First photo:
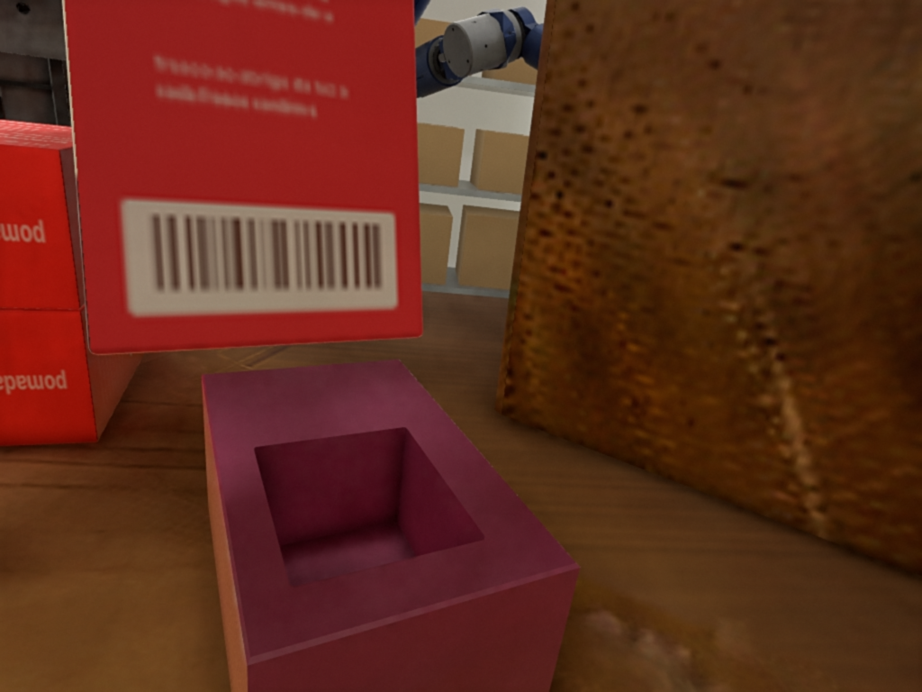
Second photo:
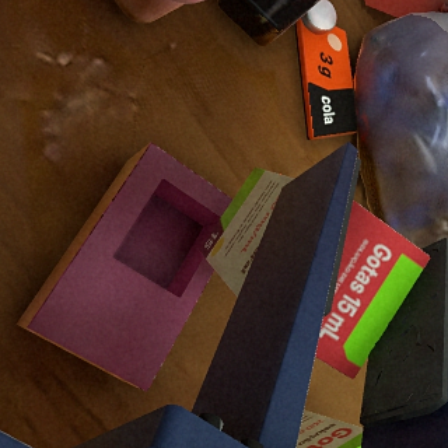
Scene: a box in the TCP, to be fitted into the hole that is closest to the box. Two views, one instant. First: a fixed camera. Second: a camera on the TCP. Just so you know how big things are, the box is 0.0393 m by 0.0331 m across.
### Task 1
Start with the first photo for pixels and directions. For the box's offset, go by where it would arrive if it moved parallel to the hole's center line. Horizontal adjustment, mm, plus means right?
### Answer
17.3 mm

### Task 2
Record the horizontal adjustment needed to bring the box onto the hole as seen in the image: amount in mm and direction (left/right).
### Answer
17.3 mm right

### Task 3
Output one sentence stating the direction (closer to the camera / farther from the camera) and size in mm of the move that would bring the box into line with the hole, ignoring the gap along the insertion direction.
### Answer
Move it 16.9 mm farther from the camera.

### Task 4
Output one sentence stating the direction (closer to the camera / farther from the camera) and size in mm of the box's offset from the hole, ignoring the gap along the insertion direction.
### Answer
The box is 16.9 mm closer to the camera.

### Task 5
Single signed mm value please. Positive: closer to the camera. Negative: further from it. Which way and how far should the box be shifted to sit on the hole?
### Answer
-16.9

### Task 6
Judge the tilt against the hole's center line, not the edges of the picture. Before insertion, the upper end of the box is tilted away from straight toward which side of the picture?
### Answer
Left

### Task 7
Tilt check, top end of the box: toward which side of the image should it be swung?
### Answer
Right

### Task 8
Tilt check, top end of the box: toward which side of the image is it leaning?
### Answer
Left

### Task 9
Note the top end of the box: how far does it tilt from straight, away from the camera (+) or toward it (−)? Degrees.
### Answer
18°
